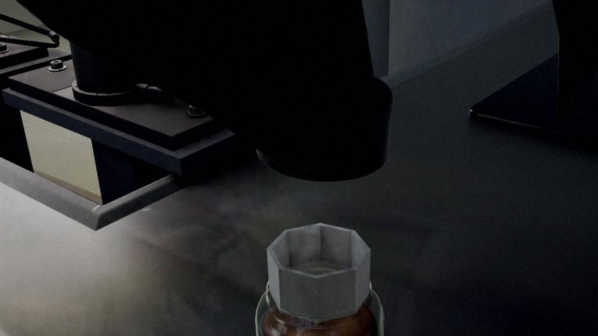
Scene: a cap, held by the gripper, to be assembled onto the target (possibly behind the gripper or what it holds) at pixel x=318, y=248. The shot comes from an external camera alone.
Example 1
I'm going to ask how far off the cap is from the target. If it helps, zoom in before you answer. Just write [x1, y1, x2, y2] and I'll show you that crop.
[150, 6, 480, 336]
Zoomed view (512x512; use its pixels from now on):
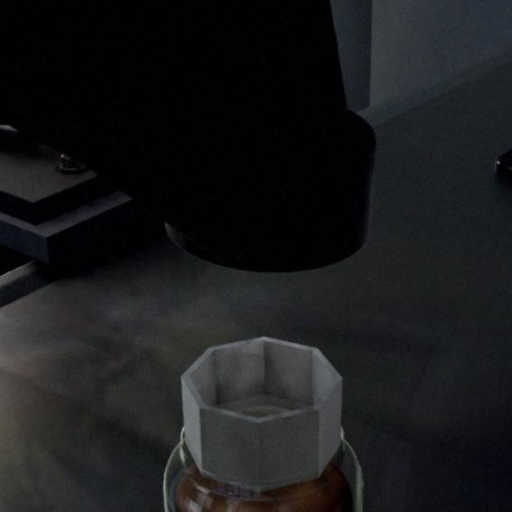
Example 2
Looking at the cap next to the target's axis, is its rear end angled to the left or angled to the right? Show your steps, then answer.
Leading end at [267, 225]
10 mm back along its center line: [269, 174]
If it were straight, that would be at [266, 173]
The difference has a component of 3.4 px to the right
At about 5.68 px/mm, that's 3.4 / 5.68 = 0.6 mm
Its rear end leans asin(0.6 / 10) = 3° that way, so its leading end points to the left
Answer: right
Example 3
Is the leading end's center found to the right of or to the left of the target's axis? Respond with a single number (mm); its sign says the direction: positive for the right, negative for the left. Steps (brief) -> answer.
Leading end at [267, 225], target at [261, 376]
Gap along the axis ≈ 33.0 mm
Pushed straight on, it lands at [270, 380]
Its miss has a component of 8.4 px to the right
Scale that way ≈ 5.15 px/mm
Offset = 8.4 / 5.15 = 1.6 mm
Answer: 1.6
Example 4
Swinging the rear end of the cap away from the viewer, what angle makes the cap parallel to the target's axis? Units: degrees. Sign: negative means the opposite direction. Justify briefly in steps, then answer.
If it were straight, the cap would be seen about 66° from end-on
It's seen about 64° from end-on
Its rear end leans 66 - 64 = 2° toward the viewer, so its leading end points away from the viewer
Answer: 2
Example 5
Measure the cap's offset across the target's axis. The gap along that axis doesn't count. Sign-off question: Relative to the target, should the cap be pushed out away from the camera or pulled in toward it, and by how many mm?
Out away from the camera, 1.4 mm
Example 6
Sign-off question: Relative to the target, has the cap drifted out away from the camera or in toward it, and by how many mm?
In toward the camera, 1.4 mm
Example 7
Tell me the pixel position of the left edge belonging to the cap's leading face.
[165, 222]
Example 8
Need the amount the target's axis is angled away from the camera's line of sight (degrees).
58 degrees
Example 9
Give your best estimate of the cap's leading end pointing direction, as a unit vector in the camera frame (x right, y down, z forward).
[-0.03, 0.89, 0.46]
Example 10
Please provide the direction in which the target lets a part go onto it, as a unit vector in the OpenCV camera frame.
[0.03, 0.90, 0.43]
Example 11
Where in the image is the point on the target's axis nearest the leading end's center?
[258, 222]
